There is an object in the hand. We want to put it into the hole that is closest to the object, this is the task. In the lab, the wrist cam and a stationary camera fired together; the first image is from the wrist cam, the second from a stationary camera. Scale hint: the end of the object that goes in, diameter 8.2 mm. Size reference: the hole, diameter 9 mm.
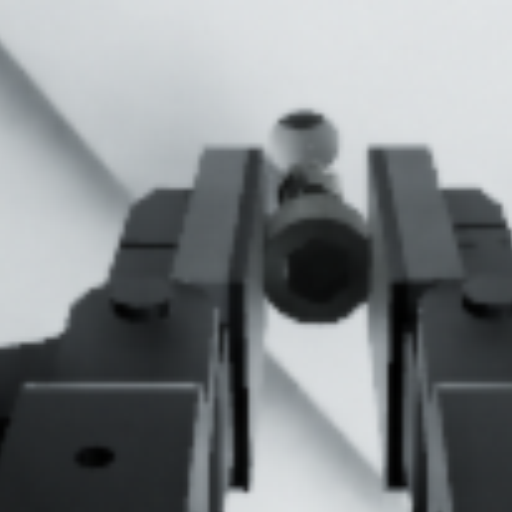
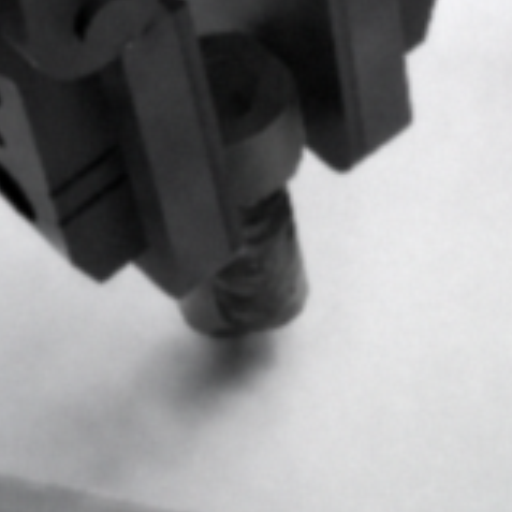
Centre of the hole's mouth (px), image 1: (303,144)
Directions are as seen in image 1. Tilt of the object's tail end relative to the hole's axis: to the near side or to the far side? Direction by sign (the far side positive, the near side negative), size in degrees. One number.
-9
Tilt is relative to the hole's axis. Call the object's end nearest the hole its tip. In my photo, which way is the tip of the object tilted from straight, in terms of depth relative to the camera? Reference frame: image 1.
Away from the camera
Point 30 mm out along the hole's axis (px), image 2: (210,107)
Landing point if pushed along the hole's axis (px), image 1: (308,176)
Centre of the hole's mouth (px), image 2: (225,292)
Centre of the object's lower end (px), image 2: (263,297)
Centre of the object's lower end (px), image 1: (309,190)
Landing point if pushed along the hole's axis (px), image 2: (264,322)
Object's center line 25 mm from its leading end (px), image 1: (317,261)
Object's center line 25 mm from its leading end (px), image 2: (221,114)
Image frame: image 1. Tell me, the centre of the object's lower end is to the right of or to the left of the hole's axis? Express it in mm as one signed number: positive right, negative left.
0
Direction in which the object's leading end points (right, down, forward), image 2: [0.13, 0.65, 0.75]
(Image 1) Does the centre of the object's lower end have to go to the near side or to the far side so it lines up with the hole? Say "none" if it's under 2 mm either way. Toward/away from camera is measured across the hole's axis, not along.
Near side
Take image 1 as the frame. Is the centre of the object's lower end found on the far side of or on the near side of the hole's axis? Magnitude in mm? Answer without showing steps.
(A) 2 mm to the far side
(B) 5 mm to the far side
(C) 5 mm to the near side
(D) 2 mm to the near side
B
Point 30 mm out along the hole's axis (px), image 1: (311,263)
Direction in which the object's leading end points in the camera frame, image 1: [-0.01, -0.18, 0.98]
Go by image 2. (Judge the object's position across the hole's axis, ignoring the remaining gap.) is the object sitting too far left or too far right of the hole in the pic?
too far right
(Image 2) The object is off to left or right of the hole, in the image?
Right
